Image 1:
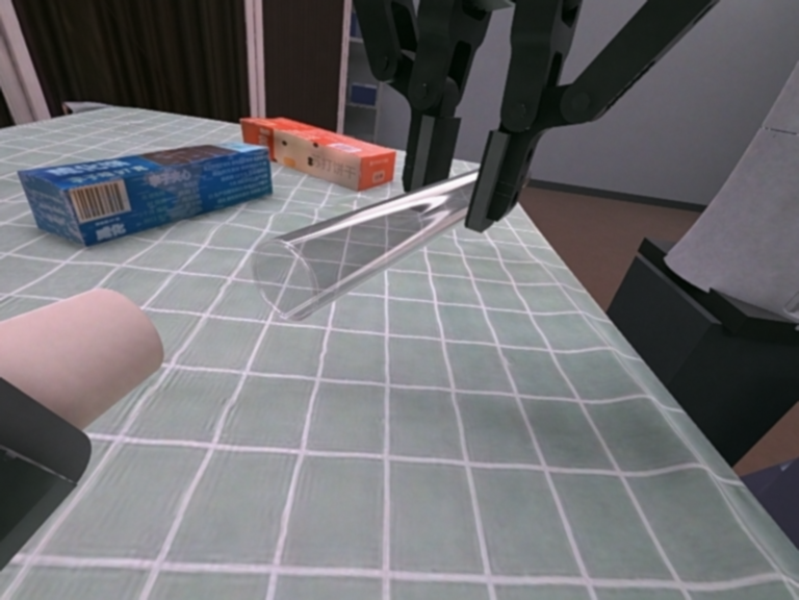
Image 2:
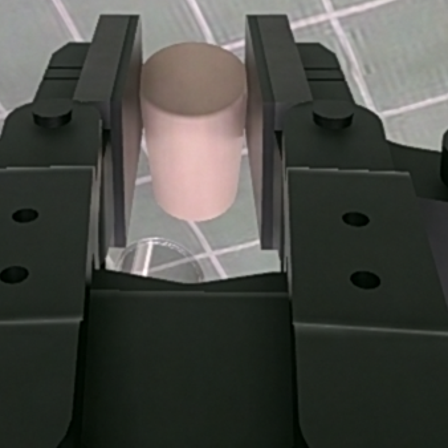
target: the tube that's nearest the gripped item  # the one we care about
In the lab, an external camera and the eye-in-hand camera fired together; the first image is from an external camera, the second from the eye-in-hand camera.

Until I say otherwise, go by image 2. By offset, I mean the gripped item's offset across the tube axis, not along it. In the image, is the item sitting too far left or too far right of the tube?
Right
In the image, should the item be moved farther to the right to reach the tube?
No
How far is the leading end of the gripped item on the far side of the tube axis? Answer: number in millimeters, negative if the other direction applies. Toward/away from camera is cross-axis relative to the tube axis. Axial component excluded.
-3
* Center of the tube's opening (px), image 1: [281, 282]
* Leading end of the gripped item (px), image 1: [126, 331]
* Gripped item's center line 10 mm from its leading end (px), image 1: [59, 368]
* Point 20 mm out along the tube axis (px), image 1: [199, 320]
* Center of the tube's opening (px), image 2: [159, 277]
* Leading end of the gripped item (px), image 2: [195, 188]
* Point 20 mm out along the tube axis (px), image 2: [176, 213]
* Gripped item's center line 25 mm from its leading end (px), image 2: [193, 89]
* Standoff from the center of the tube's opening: 31 mm
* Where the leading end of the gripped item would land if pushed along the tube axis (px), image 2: [167, 290]
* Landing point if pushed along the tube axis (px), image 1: [275, 268]
